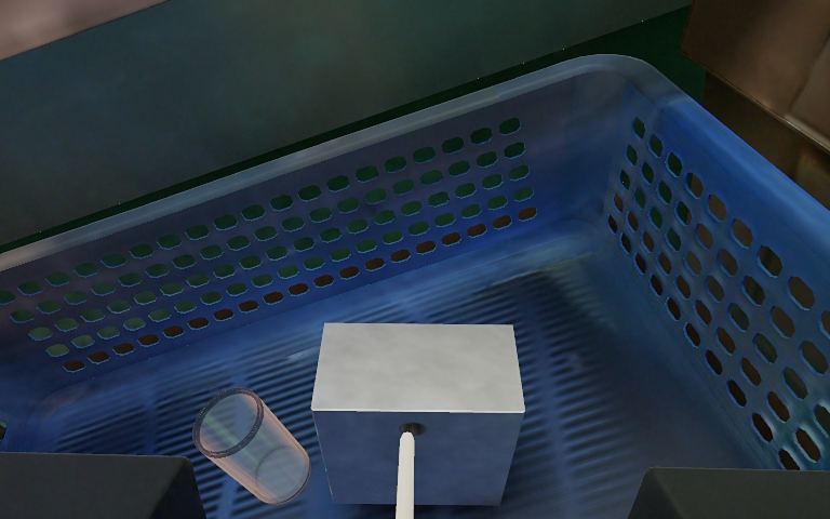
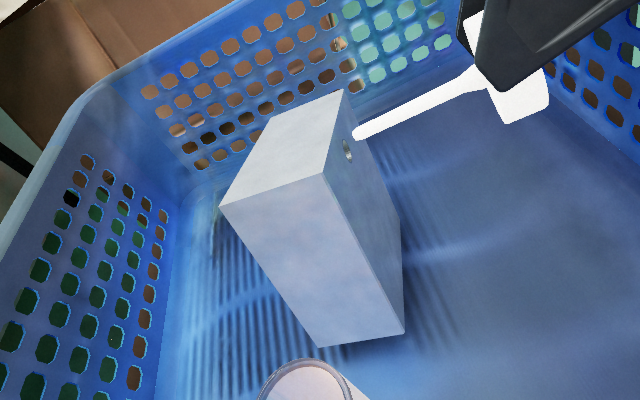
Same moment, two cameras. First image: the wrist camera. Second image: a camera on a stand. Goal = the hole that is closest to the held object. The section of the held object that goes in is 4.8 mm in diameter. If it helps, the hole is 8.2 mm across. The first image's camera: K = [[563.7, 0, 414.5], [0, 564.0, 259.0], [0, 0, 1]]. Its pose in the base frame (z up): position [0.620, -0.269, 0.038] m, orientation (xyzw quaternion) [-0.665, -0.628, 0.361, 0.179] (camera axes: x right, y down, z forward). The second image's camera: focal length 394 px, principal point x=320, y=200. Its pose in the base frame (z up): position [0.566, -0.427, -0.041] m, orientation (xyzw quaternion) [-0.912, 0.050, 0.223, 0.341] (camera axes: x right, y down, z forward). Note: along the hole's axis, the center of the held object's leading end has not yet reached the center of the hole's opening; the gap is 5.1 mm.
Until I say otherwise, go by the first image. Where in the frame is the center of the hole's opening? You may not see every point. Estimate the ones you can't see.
x=413, y=429
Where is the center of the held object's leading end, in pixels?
x=407, y=435
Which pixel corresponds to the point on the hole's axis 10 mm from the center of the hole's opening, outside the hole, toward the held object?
x=412, y=457
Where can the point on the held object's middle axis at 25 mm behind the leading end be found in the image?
x=404, y=509
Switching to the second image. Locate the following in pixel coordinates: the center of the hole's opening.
x=347, y=151
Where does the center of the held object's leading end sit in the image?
x=354, y=136
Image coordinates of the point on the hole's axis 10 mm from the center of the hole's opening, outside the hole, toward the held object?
x=373, y=142
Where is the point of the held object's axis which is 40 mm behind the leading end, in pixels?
x=467, y=81
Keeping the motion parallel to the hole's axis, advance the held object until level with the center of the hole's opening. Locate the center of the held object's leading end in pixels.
x=341, y=140
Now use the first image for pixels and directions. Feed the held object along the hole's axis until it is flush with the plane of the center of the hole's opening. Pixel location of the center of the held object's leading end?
x=407, y=421
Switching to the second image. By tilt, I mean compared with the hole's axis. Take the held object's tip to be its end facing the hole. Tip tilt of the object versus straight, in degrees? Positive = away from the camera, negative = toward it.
+3°
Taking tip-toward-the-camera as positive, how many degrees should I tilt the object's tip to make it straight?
3 degrees
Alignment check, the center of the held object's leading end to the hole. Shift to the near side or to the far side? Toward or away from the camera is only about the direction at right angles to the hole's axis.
far side
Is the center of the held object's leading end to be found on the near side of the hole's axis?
yes
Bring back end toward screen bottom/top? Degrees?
Toward screen bottom, 6°
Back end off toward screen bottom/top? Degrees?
Toward screen top, 6°
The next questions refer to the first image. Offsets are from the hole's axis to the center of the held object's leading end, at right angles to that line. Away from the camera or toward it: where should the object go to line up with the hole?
Away from it
